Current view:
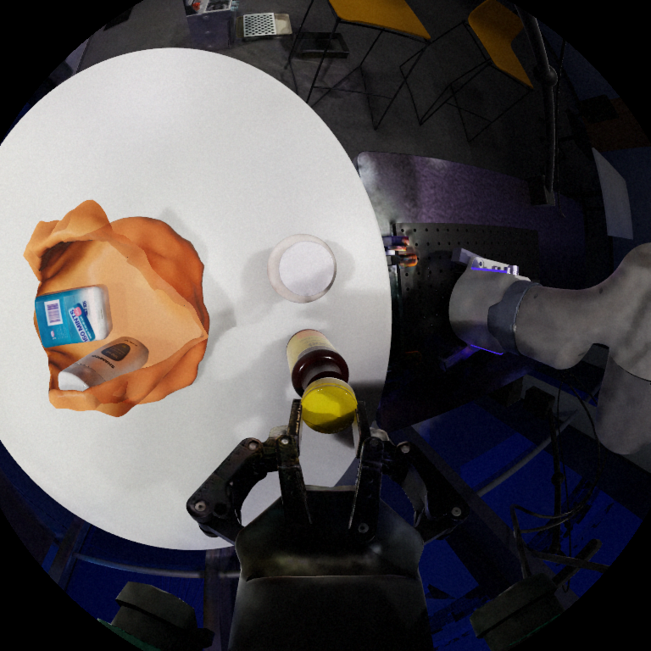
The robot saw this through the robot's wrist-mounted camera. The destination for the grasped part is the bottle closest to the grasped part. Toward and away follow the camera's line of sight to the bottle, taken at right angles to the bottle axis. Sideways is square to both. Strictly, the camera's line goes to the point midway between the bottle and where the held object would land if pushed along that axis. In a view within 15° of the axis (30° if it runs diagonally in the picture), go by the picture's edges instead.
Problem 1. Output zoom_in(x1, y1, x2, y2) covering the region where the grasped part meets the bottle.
zoom_in(290, 340, 390, 440)
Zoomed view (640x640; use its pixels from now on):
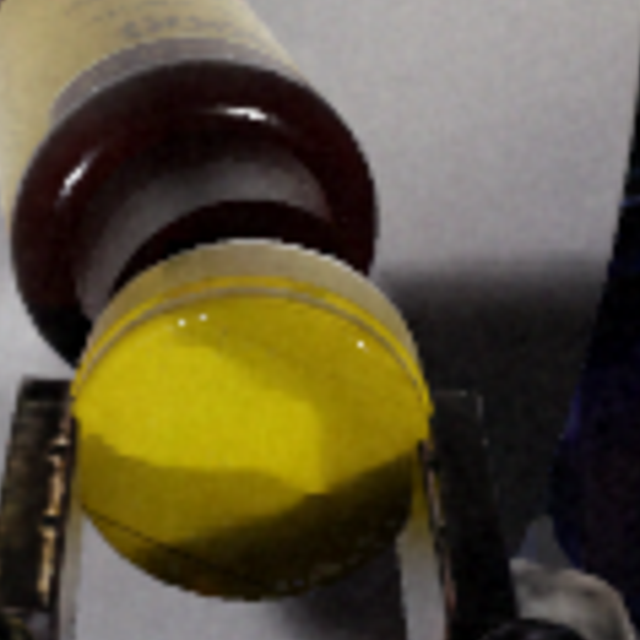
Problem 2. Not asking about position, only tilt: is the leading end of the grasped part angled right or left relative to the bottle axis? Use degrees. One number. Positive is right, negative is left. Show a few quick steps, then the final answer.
Leading end at (250, 395)
10 mm back along its center line: (248, 439)
If it were straight, that would be at (270, 438)
The difference has a component of 20.3 px left
At about 9.02 px/mm, that's 20.3 / 9.02 = 2.3 mm
Its back end leans asin(2.3 / 10) = 13° that way, so its leading end points right
=> 13
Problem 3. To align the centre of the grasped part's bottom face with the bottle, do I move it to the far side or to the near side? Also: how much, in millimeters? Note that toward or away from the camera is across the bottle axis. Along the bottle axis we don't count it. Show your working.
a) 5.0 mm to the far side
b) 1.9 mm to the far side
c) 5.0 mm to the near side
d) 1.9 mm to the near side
Leading end at (250, 395), bottle at (238, 324)
Gap along the axis ≈ 7.5 mm
Pushed straight on, it lands at (237, 365)
Its miss has a component of 35.9 px to the far side
Scale that way ≈ 7.15 px/mm
Offset = 35.9 / 7.15 = 5.0 mm
=> c
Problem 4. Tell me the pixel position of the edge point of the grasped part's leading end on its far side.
(310, 526)
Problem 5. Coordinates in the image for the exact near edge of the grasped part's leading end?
(186, 250)
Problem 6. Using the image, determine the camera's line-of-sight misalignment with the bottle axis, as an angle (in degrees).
30°
